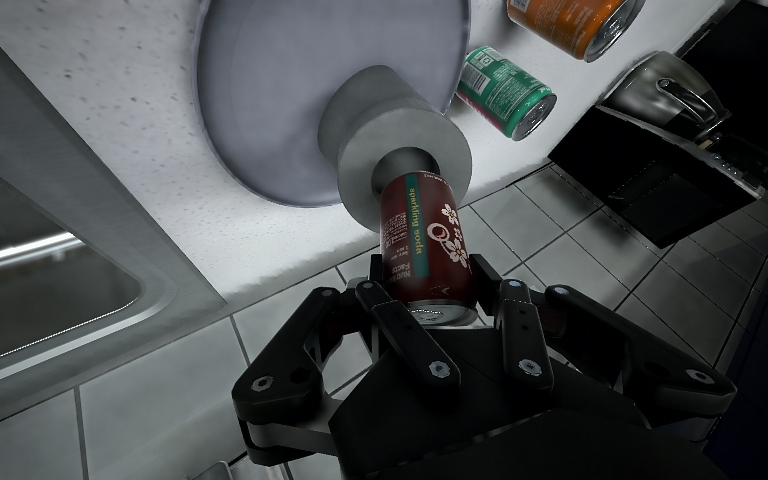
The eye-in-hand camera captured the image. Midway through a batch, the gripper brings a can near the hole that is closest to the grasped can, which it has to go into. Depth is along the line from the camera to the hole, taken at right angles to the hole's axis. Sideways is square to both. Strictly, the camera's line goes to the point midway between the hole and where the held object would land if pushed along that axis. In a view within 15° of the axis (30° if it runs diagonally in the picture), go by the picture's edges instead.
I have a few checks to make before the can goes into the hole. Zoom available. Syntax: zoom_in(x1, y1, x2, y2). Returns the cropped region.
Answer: zoom_in(310, 120, 560, 370)
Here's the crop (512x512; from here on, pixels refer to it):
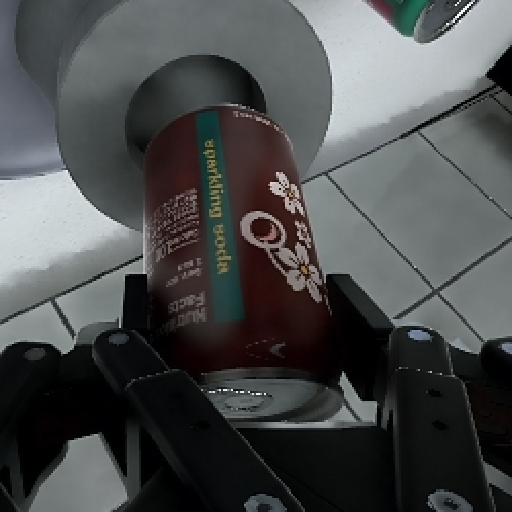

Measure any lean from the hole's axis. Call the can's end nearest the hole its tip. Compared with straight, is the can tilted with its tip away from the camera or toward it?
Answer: It's tilted with its tip toward the camera.

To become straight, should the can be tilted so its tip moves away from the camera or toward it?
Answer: It should be tilted so its tip moves away from the camera.

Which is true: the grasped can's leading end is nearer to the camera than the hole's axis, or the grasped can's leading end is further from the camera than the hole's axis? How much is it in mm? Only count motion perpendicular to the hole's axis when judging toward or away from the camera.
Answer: 5 mm further

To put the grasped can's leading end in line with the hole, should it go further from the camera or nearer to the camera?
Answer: nearer

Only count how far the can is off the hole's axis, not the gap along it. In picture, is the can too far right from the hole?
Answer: Yes

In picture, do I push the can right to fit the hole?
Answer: No

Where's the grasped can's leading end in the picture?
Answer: [215, 149]

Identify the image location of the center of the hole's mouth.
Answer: [196, 127]

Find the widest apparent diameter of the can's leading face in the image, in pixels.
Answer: 120

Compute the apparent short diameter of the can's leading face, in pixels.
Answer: 85

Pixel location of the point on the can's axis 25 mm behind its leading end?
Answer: [220, 197]

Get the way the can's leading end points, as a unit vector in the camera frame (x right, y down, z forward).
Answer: [-0.01, -0.82, 0.58]

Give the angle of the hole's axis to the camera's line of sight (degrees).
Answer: 28

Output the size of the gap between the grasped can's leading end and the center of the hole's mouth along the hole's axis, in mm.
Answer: 14

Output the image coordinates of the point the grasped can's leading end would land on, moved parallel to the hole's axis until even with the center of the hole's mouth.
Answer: [208, 133]

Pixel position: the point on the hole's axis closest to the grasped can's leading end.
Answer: [202, 142]

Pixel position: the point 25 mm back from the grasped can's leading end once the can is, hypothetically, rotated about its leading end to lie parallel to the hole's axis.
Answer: [229, 181]
